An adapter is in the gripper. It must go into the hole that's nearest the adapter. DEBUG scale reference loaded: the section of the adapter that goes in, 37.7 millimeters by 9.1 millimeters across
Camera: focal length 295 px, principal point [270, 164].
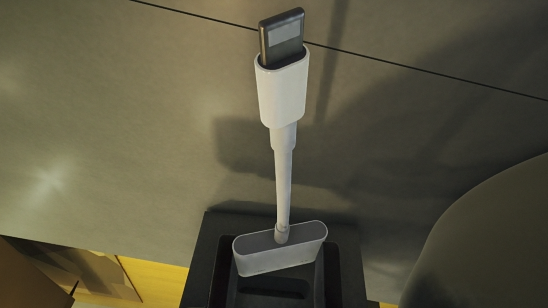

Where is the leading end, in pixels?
[277, 260]
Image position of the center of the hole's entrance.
[272, 286]
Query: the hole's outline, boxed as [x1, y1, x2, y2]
[235, 273, 310, 299]
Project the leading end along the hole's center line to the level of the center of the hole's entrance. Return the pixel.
[274, 280]
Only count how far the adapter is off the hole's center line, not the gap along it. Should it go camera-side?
Yes.
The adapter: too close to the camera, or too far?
Too far
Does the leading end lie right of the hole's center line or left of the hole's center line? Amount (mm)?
0 mm
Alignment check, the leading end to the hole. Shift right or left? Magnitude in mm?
0 mm
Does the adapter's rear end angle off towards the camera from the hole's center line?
Yes
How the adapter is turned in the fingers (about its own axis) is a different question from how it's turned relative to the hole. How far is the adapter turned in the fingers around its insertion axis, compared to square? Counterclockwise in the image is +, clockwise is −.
16.9°
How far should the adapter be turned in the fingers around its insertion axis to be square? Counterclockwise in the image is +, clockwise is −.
-16.9°
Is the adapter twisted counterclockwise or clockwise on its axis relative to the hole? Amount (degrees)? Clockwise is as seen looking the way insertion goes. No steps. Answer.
Counterclockwise, 18.1 degrees
